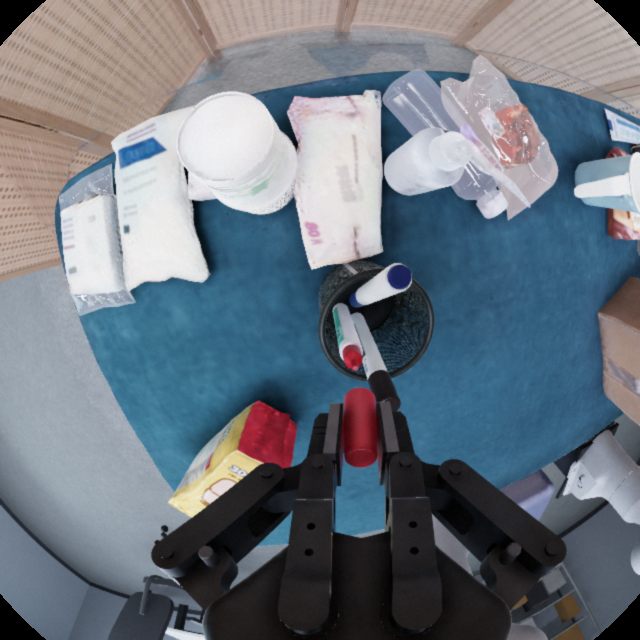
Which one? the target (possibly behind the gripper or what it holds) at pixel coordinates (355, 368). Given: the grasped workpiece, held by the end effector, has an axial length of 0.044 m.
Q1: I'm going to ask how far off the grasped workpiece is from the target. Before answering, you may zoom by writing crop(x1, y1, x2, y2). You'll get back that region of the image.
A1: crop(290, 350, 400, 460)
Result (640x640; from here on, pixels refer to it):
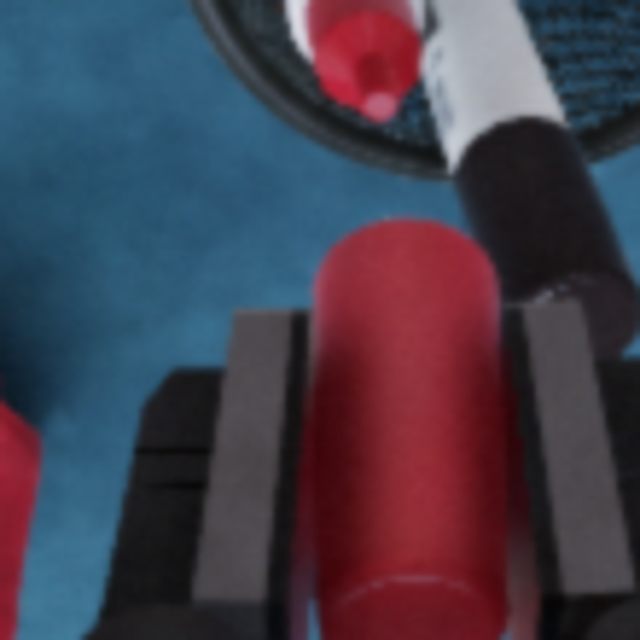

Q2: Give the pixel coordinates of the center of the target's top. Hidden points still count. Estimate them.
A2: [381, 106]

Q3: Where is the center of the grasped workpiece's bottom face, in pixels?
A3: [405, 293]

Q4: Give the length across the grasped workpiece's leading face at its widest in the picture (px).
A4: 186 px

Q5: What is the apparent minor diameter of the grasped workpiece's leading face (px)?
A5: 148 px

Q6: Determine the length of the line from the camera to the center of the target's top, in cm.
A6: 18.3 cm

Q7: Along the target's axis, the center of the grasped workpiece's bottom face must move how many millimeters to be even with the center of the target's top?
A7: 27.7 mm

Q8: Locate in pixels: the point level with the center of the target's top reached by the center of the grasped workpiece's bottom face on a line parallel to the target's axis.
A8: [363, 151]

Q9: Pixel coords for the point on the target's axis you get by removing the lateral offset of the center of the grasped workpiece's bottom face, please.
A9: [427, 244]

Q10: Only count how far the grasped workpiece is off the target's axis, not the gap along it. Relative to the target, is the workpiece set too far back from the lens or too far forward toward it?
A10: Too far back from the lens, 4.7 mm.

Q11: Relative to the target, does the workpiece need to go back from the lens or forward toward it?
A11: Forward toward the lens, 4.7 mm.

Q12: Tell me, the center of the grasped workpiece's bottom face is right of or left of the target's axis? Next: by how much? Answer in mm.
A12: left, 3.4 mm

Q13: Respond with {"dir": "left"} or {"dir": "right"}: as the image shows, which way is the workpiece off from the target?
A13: {"dir": "left"}

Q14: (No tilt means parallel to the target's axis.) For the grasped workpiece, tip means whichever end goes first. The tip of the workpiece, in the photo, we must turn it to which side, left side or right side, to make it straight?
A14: left

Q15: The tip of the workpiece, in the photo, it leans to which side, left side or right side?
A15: right
